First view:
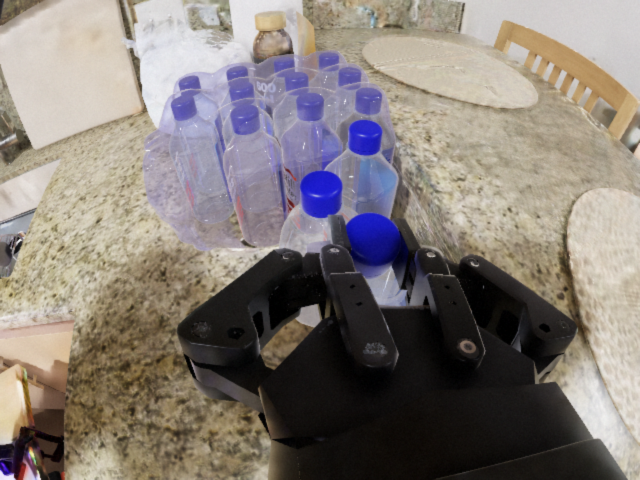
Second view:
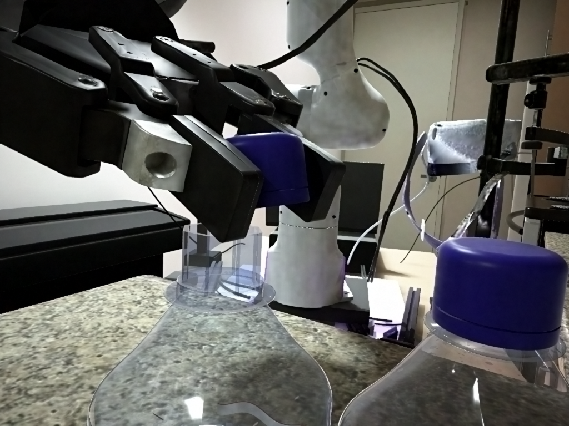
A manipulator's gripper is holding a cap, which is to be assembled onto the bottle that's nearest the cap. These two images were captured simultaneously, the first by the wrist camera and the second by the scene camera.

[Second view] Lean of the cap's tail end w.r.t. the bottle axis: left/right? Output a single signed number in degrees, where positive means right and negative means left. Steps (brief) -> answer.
Leading end at (262, 206)
20 mm back along its center line: (254, 141)
If it were straight, that would be at (265, 140)
The difference has a component of 10.7 px left
At about 3.33 px/mm, that's 10.7 / 3.33 = 3.2 mm
Its tail end leans asin(3.2 / 20) = 9° that way, so its leading end points right
Answer: -9
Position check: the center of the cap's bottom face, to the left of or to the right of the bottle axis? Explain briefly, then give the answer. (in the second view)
Leading end at (262, 206), bottle at (222, 228)
Gap along the axis ≈ 6.3 mm
Pushed straight on, it lands at (261, 226)
Its miss has a component of 38.0 px right
Scale that way ≈ 3.35 px/mm
Offset = 38.0 / 3.35 = 11.3 mm
Answer: Right
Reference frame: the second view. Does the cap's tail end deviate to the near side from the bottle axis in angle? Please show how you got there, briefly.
If it were straight, the cap would be seen about 83° from end-on
It's seen about 89° from end-on
Its tail end leans 89 - 83 = 6° to the far side, so its leading end points to the near side
Answer: No
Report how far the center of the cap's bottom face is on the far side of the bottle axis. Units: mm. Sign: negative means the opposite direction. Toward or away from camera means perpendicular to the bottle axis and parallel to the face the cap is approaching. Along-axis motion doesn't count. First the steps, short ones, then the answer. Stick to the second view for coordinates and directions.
The second view: leading end at (262, 206), bottle at (222, 228)
The first view: leading end at (366, 253), bottle at (387, 265)
Let g be the gap along the axis, d the offset away from the second view's camera, and s the offset to the right in the second view
s ≈ 11.3 mm
In the second view it looks 7.1 mm out along the axis: 0.98 g + 0.18 d - 0.01 s = 7.1
In the first view it looks 2.7 mm out along the axis: 0.58 g - 0.76 d + 0.28 s = 2.7
Solving: g = 6.4 mm, d = 5.5 mm
Answer: 5.5
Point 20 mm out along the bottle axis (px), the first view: (393, 242)
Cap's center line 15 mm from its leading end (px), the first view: (371, 240)
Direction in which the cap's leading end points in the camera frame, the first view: [-0.04, 0.46, 0.88]
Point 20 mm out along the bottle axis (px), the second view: (225, 159)
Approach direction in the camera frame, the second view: [-0.06, 0.99, 0.14]
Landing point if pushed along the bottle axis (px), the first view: (365, 260)
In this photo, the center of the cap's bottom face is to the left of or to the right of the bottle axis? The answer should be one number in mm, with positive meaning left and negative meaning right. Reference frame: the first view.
12.5
